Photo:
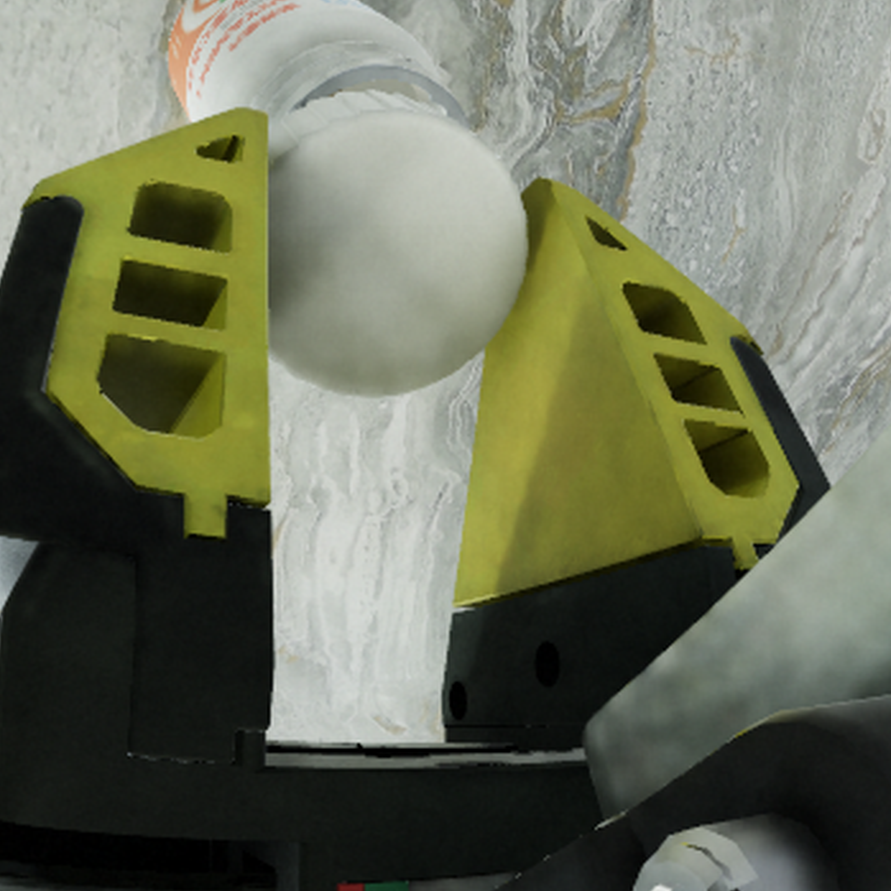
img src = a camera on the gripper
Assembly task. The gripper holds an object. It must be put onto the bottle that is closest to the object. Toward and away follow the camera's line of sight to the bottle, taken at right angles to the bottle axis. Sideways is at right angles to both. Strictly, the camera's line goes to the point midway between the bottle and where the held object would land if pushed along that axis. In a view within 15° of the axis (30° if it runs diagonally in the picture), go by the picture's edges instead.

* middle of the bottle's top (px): x=372, y=174
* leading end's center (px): x=361, y=229
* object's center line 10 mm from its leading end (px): x=378, y=250
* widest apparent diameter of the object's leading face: 279 px
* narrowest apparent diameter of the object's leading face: 259 px
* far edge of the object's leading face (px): x=441, y=323
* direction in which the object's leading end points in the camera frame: [-0.27, -0.34, 0.90]
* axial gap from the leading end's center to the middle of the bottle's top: 11.1 mm
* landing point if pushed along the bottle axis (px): x=338, y=199
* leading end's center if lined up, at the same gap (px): x=398, y=202

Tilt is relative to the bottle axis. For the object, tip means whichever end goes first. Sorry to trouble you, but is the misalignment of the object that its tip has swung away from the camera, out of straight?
Yes

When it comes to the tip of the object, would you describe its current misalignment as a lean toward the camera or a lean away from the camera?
Away
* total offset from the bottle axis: 6.7 mm
